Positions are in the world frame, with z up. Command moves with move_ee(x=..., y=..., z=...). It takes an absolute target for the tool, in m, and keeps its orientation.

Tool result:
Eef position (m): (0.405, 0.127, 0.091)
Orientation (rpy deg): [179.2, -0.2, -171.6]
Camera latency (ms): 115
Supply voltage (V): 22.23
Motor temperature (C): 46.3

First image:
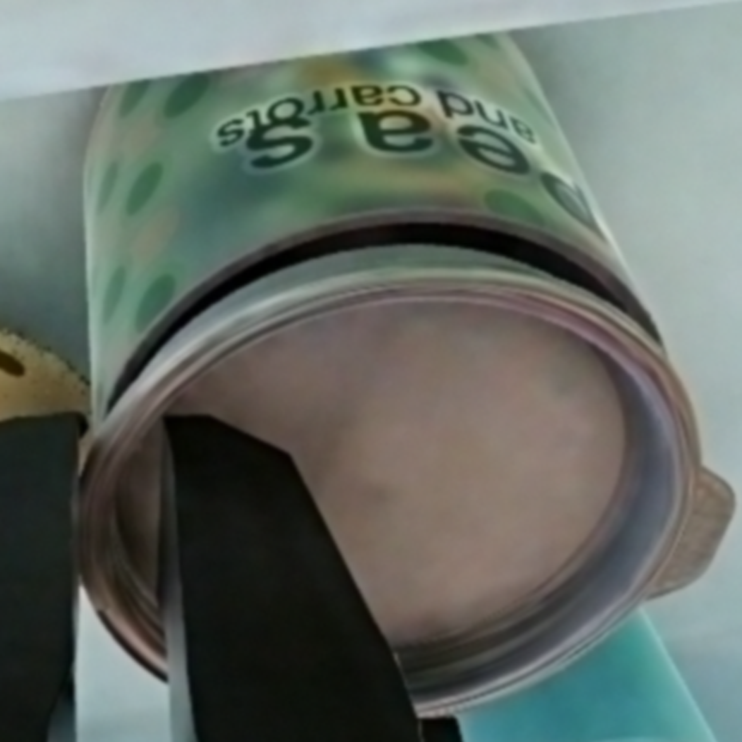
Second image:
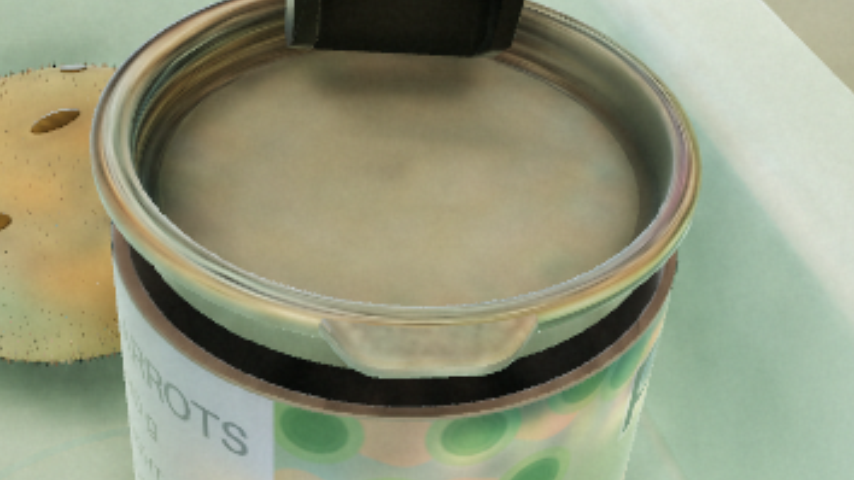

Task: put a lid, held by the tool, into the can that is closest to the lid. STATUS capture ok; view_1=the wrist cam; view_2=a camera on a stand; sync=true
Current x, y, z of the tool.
(0.405, 0.127, 0.091)
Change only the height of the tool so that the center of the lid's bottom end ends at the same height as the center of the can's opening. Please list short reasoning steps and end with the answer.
Now at (0.405, 0.127, 0.091)
Move by (0.000, 0.000, -0.002)
x: 0.405 + 0.000 = 0.405
y: 0.127 + 0.000 = 0.127
z: 0.091 - 0.002 = 0.089
Answer: move_ee(x=0.405, y=0.127, z=0.089)
